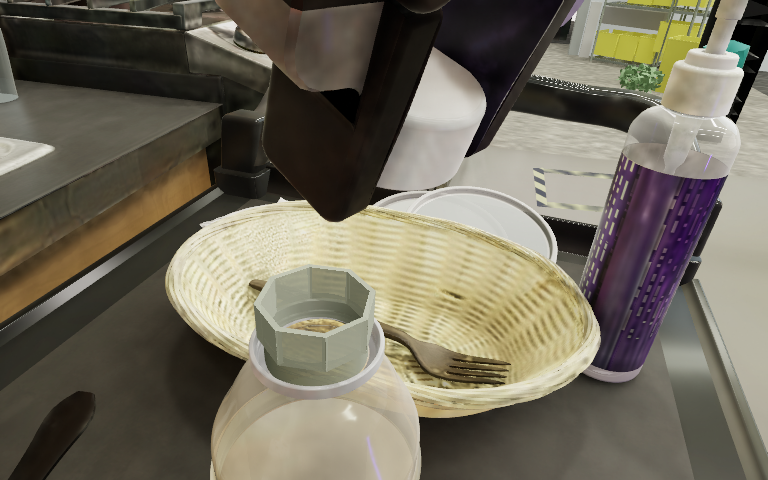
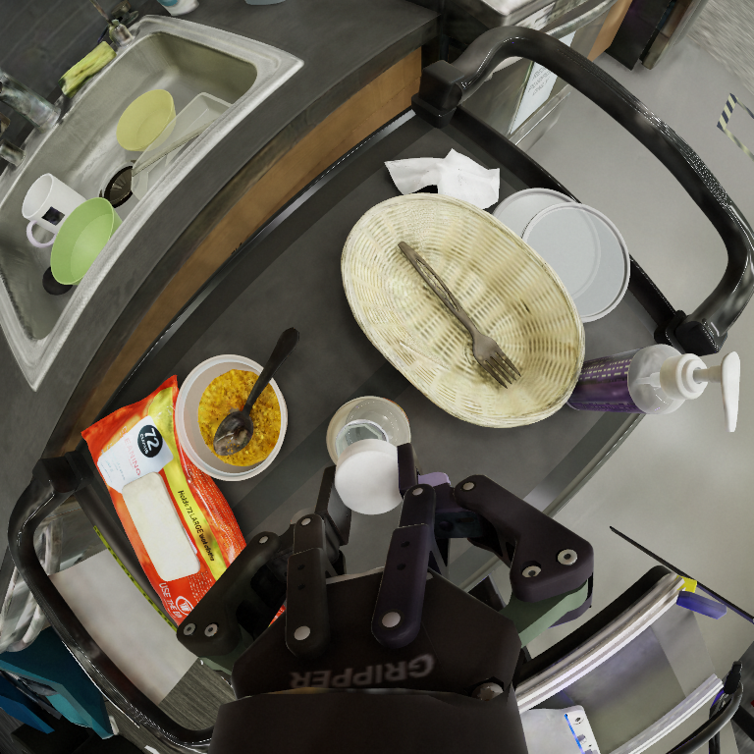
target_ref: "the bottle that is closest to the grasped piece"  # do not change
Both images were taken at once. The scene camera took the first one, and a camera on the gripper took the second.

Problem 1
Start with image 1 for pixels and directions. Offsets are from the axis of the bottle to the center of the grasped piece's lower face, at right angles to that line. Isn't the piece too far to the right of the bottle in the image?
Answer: Yes
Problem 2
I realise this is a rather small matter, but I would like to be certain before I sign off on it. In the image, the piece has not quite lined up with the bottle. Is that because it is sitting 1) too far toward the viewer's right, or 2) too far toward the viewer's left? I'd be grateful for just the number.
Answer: 1
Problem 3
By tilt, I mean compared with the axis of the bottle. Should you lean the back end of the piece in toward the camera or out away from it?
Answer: away
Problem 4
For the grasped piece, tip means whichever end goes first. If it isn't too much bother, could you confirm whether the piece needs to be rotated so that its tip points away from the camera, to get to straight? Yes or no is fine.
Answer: No
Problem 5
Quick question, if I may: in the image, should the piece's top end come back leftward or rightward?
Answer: It should come back 12.5° leftward.
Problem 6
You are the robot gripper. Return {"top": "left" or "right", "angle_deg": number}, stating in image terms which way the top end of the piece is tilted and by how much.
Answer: {"top": "right", "angle_deg": 12.5}
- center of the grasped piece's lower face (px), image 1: (378, 133)
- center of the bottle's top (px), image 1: (316, 296)
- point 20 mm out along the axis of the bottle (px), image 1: (313, 222)
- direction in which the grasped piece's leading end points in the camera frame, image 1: [-0.28, 0.69, 0.67]
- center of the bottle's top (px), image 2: (358, 447)
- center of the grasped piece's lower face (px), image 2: (371, 470)
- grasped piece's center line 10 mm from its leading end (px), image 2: (371, 480)
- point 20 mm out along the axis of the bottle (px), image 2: (353, 452)
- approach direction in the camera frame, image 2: [0.09, 0.06, 0.99]
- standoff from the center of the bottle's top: 40.4 mm
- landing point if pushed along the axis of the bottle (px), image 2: (378, 458)
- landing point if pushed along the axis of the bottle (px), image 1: (371, 298)
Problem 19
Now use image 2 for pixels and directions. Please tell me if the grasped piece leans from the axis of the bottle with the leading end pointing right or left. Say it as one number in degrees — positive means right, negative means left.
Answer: -5.7
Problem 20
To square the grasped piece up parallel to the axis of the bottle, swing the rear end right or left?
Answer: left
